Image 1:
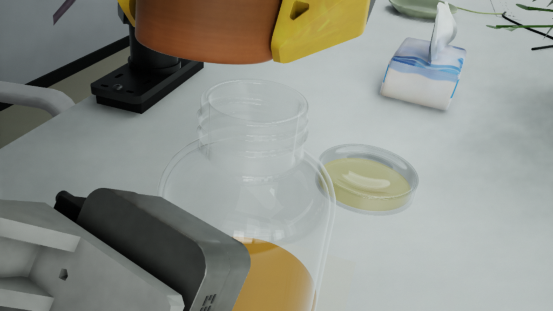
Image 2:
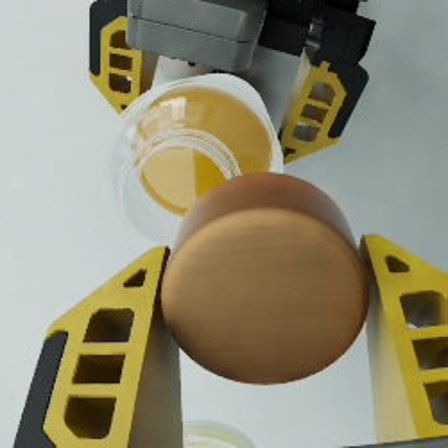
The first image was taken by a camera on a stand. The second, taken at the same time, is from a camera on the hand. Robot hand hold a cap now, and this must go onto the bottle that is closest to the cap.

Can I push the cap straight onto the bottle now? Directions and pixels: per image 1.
No. Swing the cap's back end 4° left and 7° to the near side, pivoting on its leading end. Shift the cap 17 mm right and 22 mm to the near side. Then push it straight on.
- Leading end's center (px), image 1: [207, 46]
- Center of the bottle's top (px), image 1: [255, 98]
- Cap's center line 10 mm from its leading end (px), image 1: [210, 17]
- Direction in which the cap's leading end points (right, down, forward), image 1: [-0.16, 0.90, 0.40]
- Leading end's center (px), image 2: [264, 255]
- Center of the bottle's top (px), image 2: [177, 199]
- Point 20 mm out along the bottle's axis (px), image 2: [166, 219]
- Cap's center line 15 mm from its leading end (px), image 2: [265, 283]
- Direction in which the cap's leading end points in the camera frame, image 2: [-0.02, -0.44, 0.90]
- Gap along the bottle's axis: 9 mm
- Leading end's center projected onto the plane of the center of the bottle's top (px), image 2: [263, 244]
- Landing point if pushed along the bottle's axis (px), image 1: [206, 69]
